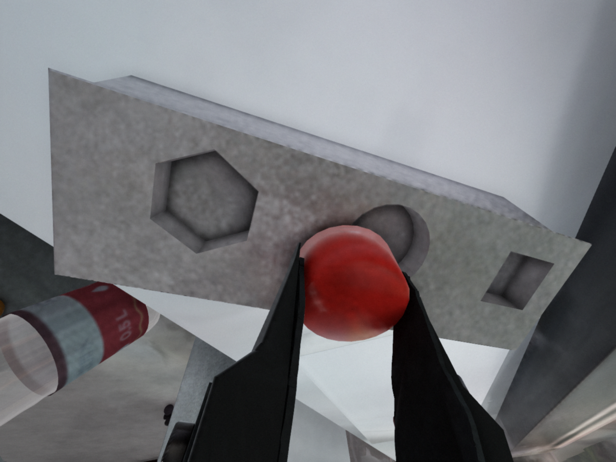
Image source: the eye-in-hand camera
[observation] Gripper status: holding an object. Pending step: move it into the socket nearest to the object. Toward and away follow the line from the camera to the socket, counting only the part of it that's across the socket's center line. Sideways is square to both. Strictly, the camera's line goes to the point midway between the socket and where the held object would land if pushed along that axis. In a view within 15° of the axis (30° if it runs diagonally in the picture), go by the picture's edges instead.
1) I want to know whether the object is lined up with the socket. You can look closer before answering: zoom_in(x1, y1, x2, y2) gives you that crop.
zoom_in(150, 90, 500, 440)
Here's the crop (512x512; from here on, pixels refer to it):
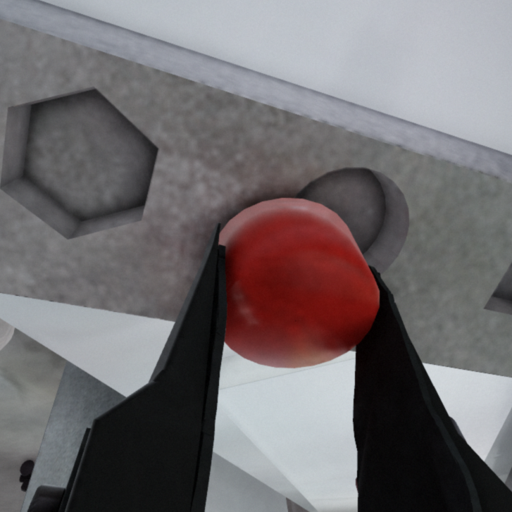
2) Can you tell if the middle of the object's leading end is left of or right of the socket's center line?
Left
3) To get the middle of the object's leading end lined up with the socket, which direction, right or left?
Right
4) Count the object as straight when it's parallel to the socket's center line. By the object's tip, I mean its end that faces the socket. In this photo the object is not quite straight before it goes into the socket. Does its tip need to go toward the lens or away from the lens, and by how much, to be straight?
Away from the lens, 5°
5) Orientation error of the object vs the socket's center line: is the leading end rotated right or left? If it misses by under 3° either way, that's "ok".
Right
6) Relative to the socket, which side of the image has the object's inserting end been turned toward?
Right
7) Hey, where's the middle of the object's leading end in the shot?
[282, 258]
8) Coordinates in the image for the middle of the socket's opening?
[344, 234]
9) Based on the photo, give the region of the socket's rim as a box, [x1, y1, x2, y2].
[277, 167, 409, 292]
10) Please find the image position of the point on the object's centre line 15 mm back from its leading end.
[293, 310]
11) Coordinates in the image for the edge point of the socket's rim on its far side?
[377, 277]
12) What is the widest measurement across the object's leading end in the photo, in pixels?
141 px
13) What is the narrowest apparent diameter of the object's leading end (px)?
108 px
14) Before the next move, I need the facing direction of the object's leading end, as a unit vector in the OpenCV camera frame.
[0.00, -0.52, 0.86]
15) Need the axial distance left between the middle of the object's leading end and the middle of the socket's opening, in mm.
5.8 mm
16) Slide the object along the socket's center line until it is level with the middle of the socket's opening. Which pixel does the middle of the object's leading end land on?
[276, 246]
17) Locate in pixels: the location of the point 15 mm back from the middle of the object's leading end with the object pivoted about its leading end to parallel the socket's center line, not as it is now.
[304, 297]
